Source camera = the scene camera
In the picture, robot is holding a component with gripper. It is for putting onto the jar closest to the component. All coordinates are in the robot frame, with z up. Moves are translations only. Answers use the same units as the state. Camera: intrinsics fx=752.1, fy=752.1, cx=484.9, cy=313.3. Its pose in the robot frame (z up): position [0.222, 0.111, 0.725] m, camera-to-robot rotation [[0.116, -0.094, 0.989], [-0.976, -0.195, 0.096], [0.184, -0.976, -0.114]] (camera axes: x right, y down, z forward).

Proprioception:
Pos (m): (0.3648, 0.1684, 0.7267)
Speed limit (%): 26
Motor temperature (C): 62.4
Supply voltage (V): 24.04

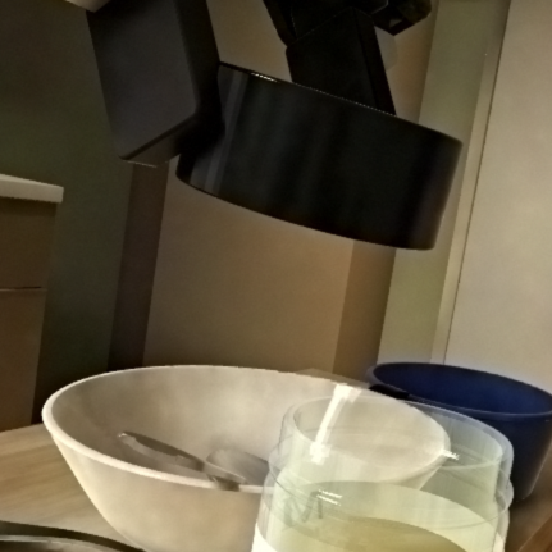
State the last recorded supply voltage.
24.04 V
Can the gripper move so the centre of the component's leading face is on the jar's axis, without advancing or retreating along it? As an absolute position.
(0.3626, 0.1435, 0.7267)
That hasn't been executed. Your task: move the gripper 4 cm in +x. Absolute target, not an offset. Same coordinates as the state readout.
(0.4048, 0.1684, 0.7267)
